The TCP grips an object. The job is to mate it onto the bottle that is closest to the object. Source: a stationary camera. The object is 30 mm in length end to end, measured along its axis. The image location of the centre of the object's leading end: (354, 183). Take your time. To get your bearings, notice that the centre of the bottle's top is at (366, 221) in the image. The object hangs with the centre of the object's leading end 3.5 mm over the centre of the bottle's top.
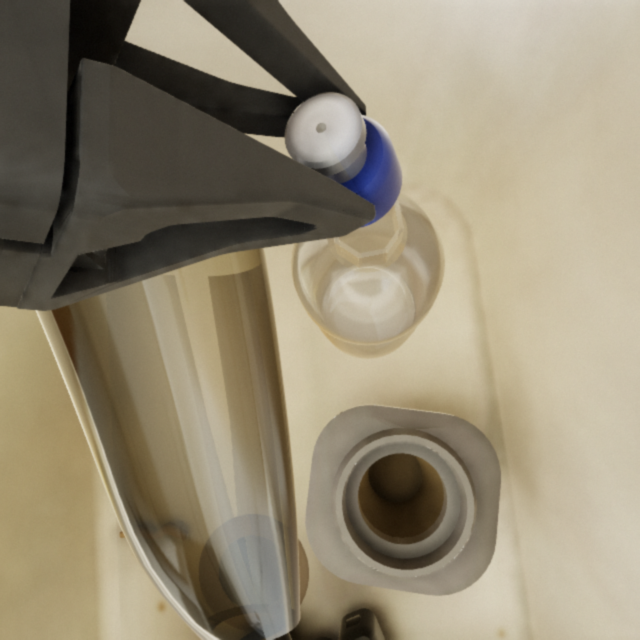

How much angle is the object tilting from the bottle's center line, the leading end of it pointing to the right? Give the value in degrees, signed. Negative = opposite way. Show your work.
Leading end at (354, 183)
30 mm back along its center line: (321, 127)
If it were straight, that would be at (351, 132)
The difference has a component of 30.3 px to the left
At about 4.51 px/mm, that's 30.3 / 4.51 = 6.7 mm
Its back end leans asin(6.7 / 30) = 13° that way, so its leading end points to the right
=> +13

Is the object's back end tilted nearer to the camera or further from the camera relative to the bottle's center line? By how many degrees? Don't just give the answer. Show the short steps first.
Leading end at (354, 183)
30 mm back along its center line: (321, 127)
If it were straight, that would be at (351, 132)
The difference has a component of 8.3 px further from the camera
At about 4.28 px/mm, that's 8.3 / 4.28 = 1.9 mm
Its back end leans asin(1.9 / 30) = 4° that way, so its leading end points nearer to the camera
=> further, 4 deg

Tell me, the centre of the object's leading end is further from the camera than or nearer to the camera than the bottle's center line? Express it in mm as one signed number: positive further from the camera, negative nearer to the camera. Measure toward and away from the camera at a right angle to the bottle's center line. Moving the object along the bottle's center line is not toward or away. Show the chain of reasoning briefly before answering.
Leading end at (354, 183), bottle at (366, 221)
Gap along the axis ≈ 3.5 mm
Pushed straight on, it lands at (355, 187)
Its miss has a component of 34.9 px further from the camera
Scale that way ≈ 3.43 px/mm
Offset = 34.9 / 3.43 = 10.2 mm
=> +10.2
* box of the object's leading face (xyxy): [309, 138, 402, 228]
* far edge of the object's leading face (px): (353, 139)
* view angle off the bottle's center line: 17 deg
